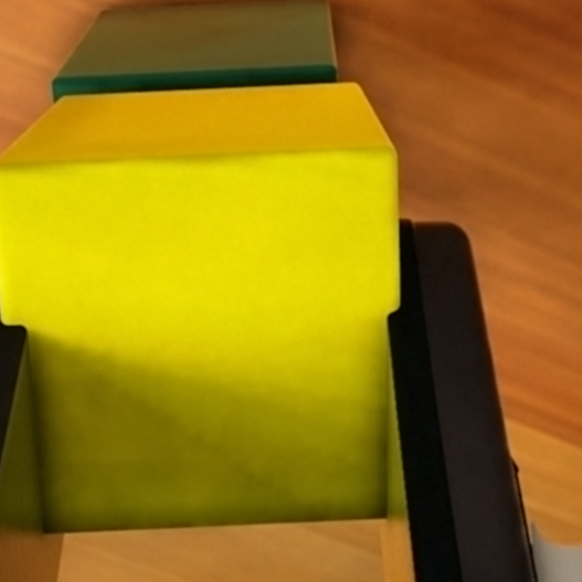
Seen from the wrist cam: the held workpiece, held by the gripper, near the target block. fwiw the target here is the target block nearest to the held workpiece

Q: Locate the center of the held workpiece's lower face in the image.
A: [218, 232]

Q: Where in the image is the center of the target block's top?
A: [203, 205]

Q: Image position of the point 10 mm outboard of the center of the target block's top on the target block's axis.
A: [194, 248]

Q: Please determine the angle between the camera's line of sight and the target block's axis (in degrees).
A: 25 degrees

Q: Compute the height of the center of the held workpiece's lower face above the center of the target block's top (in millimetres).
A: 6.0 mm

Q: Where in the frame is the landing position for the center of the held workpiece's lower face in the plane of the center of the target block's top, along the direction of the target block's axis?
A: [221, 206]

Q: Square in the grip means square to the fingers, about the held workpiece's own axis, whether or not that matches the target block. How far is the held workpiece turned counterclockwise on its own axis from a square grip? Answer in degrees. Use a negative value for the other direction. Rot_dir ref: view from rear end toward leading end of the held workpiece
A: 1

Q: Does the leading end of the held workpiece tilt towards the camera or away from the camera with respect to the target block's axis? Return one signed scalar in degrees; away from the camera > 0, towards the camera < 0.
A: 9

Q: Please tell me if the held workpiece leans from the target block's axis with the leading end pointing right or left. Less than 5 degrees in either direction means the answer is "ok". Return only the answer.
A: ok
